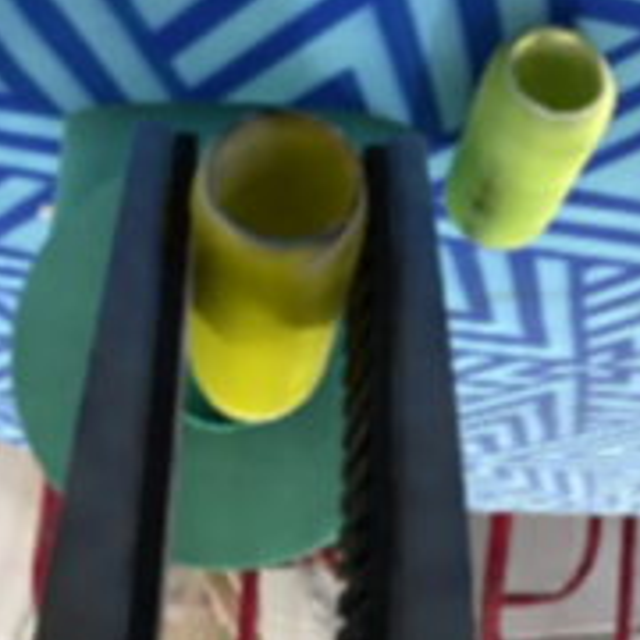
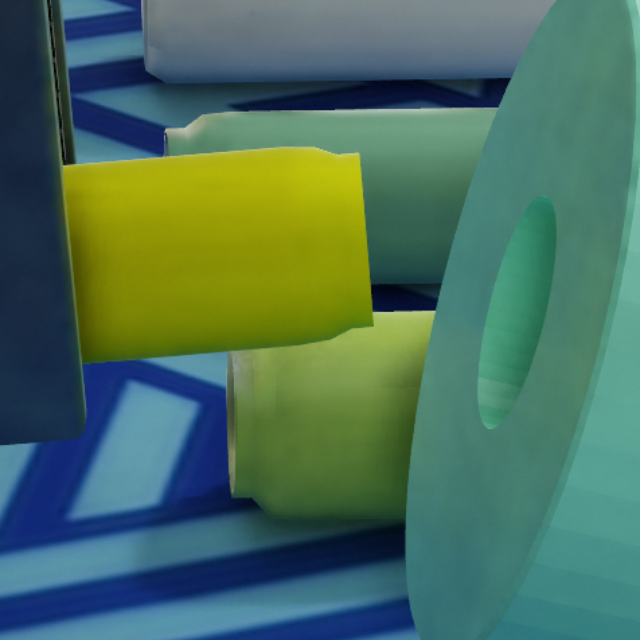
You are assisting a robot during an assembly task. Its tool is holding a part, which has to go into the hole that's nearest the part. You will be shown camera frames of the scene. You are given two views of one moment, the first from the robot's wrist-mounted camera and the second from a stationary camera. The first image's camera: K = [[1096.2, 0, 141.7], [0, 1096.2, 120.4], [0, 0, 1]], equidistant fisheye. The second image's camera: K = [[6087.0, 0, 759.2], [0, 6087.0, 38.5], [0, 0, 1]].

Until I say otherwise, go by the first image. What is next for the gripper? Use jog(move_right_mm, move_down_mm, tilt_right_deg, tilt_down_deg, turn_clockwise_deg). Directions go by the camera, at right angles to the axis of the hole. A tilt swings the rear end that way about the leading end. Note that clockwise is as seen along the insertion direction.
jog(-5.6, -1.6, -3, 21, 0)
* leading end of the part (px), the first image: [255, 366]
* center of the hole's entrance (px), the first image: [222, 357]
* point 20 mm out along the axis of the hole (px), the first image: [218, 356]
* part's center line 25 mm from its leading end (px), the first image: [265, 299]
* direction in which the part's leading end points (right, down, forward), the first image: [0.04, 0.56, 0.82]
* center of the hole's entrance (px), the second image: [516, 311]
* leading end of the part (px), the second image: [366, 239]
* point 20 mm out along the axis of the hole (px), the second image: [334, 268]
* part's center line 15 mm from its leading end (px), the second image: [223, 251]
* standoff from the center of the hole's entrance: 0.016 m
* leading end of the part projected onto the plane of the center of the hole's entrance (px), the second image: [514, 275]
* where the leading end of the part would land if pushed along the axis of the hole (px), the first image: [255, 366]
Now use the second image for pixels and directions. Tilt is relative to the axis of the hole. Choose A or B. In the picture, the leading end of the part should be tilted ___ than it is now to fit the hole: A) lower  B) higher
A
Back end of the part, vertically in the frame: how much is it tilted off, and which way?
18°, down
